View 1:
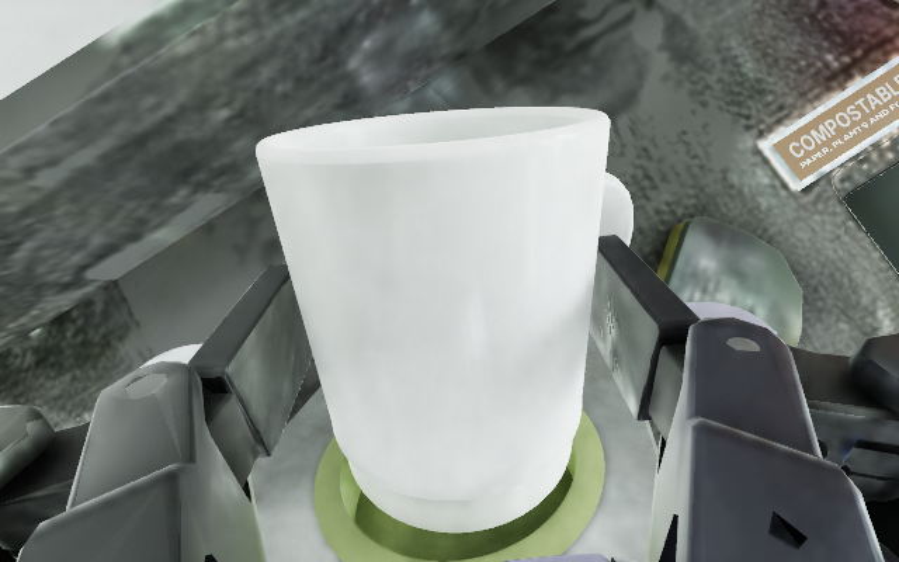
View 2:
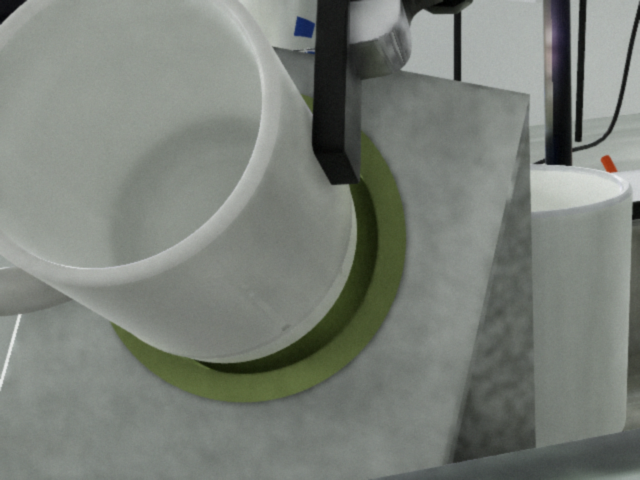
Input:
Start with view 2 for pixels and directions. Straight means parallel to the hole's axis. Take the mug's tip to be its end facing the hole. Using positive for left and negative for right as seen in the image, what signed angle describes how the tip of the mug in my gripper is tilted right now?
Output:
-4°
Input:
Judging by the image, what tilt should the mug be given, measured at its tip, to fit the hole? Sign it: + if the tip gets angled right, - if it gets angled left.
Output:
-4°
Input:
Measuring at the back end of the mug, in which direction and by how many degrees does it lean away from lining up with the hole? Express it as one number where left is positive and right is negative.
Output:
+4°
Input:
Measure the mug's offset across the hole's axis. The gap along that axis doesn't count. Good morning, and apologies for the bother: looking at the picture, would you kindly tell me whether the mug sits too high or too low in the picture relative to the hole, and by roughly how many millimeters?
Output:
Too low, by 0.9 mm
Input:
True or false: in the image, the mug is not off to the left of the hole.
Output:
False
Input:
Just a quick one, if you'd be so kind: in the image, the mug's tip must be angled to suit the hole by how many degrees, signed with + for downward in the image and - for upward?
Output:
-7°
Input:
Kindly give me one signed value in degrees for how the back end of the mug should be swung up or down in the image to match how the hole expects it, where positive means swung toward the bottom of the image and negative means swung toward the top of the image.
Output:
+7°
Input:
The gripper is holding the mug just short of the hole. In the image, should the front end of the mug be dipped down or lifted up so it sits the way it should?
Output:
up
